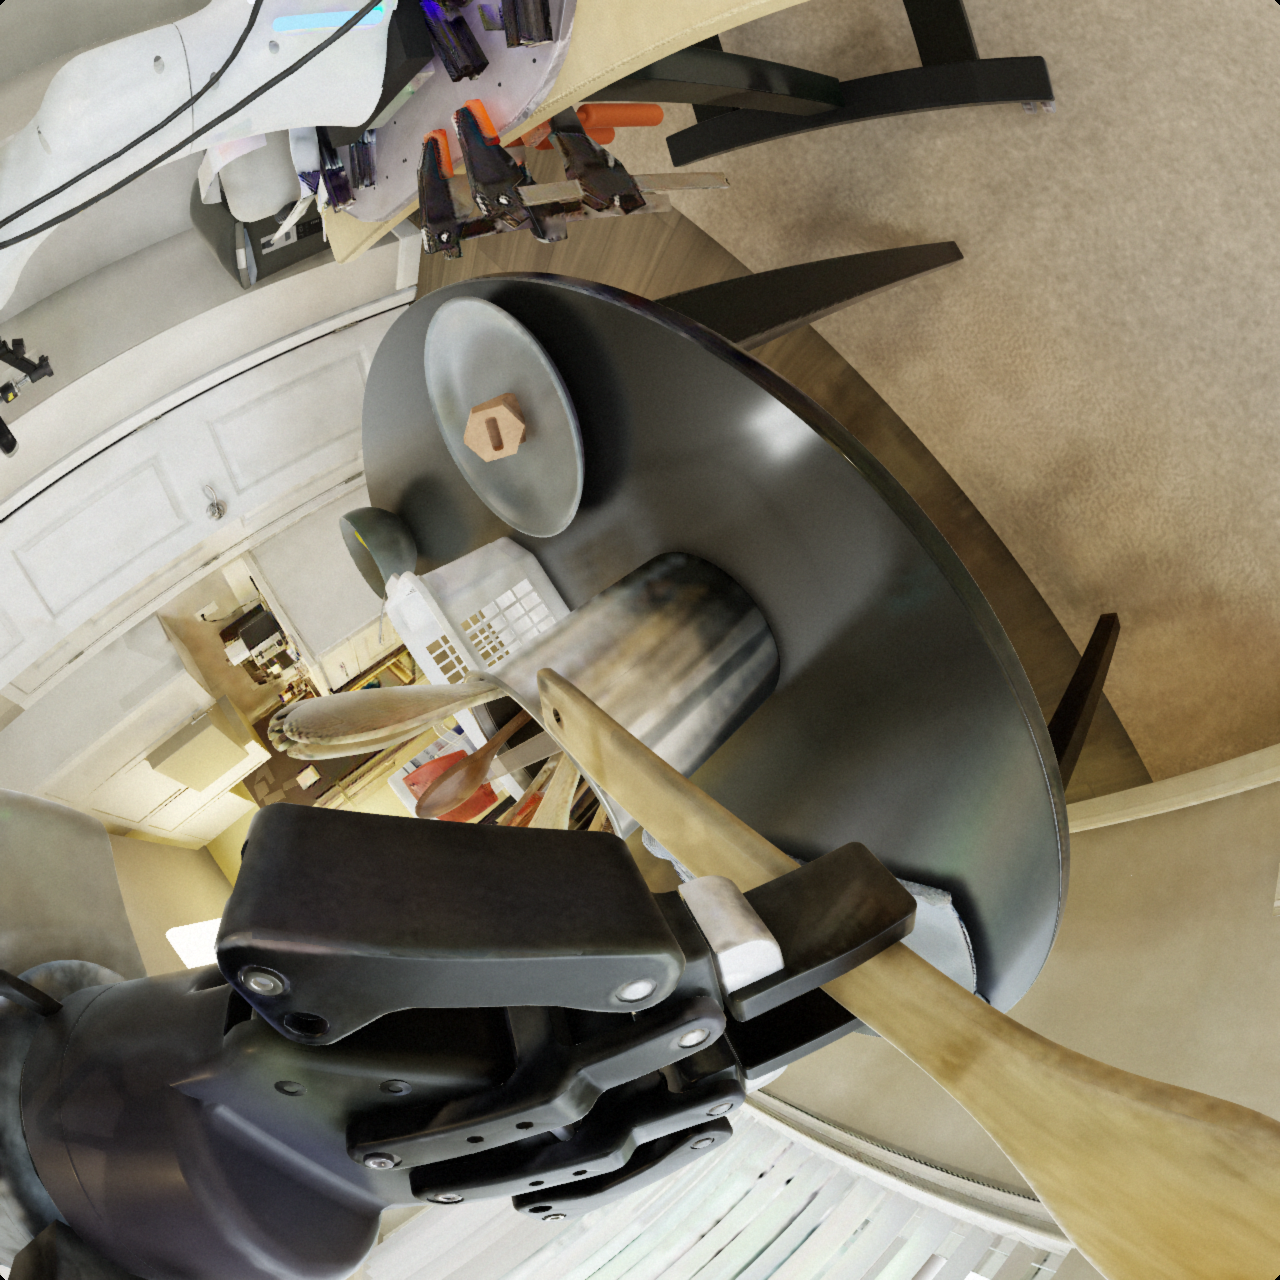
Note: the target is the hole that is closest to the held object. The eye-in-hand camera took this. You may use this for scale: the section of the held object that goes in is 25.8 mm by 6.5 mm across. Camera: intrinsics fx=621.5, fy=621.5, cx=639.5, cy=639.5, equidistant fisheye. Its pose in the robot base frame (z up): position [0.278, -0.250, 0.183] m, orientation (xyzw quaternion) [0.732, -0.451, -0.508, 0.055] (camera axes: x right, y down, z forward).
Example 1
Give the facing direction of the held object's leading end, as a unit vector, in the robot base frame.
[-0.51, 0.83, -0.21]

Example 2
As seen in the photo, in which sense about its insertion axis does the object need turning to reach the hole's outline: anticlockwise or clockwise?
anticlockwise

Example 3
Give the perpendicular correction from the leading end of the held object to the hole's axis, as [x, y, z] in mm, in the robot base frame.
[-0.7, -0.2, 0.0]

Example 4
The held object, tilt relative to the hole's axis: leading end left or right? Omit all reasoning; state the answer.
left

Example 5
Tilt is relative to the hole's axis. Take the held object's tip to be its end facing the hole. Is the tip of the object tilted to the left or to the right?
The tip is tilted to the left.

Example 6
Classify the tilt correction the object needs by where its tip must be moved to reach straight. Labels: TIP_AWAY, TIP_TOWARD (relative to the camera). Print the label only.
TIP_TOWARD

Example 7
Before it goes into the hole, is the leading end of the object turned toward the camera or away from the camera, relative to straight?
away
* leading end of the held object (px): (545, 696)
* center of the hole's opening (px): (494, 434)
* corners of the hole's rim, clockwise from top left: (483, 418), (495, 415), (504, 449), (493, 452)
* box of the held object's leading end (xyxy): [535, 667, 556, 724]
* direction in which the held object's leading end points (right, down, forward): [-0.49, -0.29, 0.82]
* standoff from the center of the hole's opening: 282.4 mm
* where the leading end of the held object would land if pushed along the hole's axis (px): (494, 433)
